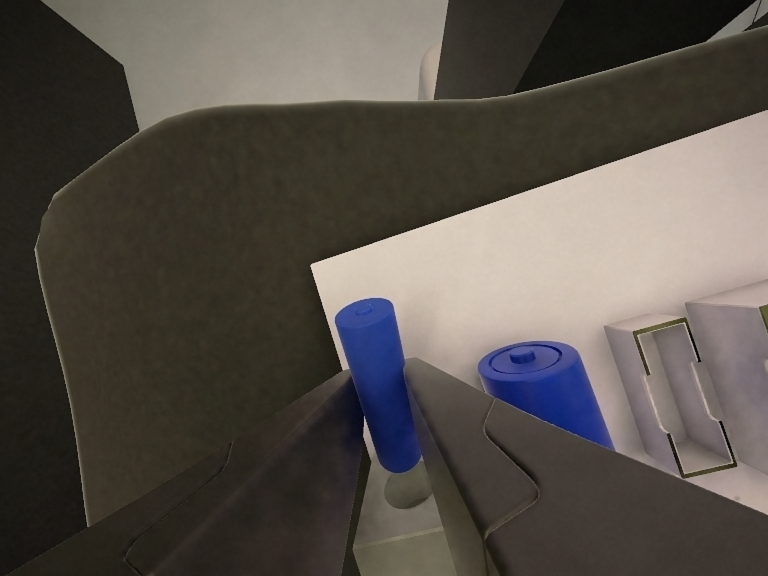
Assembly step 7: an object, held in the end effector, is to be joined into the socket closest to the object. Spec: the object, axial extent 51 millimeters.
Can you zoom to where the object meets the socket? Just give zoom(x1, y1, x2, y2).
zoom(280, 270, 580, 570)
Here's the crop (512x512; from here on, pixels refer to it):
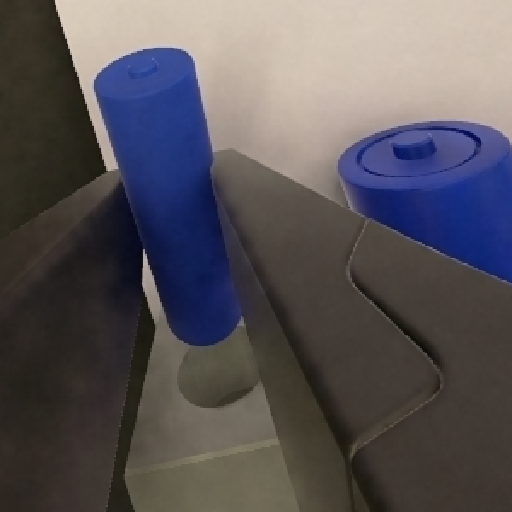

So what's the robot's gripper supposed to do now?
Tilt the object's rear end 2.4° to the left and 23.2° further from the camera, pivoting on its leading end. Then slide it straight in.
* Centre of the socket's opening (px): (222,362)
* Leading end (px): (204,306)
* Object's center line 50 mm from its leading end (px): (141,68)
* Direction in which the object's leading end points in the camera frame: [0.20, 0.91, 0.36]

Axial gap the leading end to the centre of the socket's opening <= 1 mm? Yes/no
No
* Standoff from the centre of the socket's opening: 0.0106 m
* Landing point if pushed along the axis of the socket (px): (222,361)
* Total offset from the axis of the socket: 0.0002 m
